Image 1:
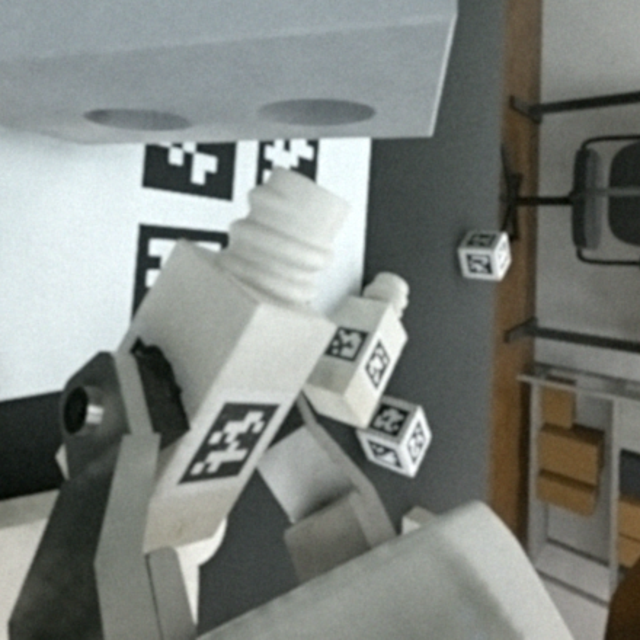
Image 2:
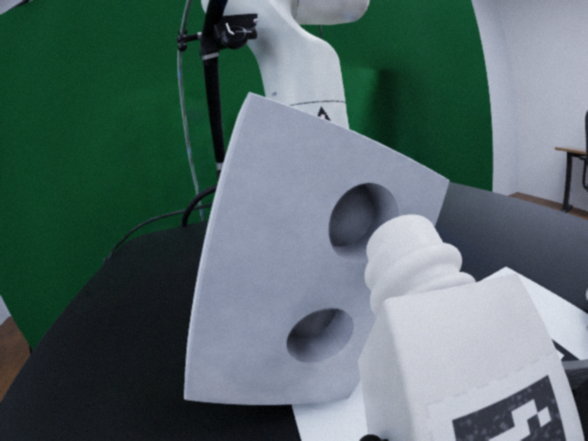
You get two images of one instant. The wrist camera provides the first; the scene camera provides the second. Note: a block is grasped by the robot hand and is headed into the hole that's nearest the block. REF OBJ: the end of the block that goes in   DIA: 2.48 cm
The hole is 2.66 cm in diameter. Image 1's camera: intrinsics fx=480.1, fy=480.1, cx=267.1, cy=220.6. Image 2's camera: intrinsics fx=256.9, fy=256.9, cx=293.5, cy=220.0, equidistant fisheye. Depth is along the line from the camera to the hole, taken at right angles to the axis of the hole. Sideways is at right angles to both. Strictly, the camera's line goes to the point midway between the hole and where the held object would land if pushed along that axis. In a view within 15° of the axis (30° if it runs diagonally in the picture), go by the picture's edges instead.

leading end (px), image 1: [314, 185]
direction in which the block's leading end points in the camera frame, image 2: [-0.03, -0.65, 0.76]
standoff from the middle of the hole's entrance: 16 mm
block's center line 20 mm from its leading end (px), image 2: [425, 304]
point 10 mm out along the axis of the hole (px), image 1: [313, 158]
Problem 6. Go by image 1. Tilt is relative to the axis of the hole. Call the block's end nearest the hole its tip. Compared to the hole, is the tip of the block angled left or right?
Right.
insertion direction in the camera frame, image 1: [0.03, -1.00, 0.00]
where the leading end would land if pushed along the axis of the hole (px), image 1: [315, 115]
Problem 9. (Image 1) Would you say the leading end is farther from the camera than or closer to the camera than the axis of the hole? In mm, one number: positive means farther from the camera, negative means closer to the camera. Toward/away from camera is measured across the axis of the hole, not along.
2
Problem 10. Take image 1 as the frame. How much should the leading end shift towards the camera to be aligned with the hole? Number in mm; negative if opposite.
2
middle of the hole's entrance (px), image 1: [315, 114]
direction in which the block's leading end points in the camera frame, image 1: [0.49, -0.87, -0.05]
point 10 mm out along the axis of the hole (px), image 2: [384, 234]
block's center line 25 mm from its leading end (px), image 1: [259, 280]
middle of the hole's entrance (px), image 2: [366, 224]
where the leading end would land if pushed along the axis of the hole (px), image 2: [370, 226]
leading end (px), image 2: [400, 242]
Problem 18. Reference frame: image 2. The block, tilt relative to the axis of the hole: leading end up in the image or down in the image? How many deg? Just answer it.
28 degrees up
